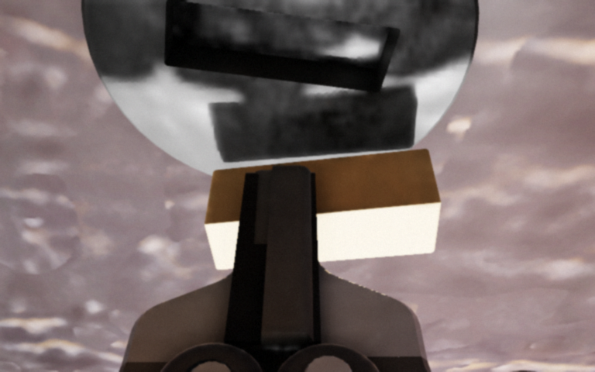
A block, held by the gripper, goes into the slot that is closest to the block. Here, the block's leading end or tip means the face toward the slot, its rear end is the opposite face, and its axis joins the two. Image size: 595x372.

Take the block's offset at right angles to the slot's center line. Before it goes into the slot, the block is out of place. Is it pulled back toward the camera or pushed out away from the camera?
Pushed out
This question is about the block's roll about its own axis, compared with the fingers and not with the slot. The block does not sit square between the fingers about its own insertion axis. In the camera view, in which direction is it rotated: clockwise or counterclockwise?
Counterclockwise
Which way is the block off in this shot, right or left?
It's off to the right.
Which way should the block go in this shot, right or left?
It should go left.
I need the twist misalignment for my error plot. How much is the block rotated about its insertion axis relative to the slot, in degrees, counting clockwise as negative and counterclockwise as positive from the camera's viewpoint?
15°
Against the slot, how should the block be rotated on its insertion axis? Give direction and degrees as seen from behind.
Clockwise 15°
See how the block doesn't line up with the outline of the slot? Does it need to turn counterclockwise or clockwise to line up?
clockwise
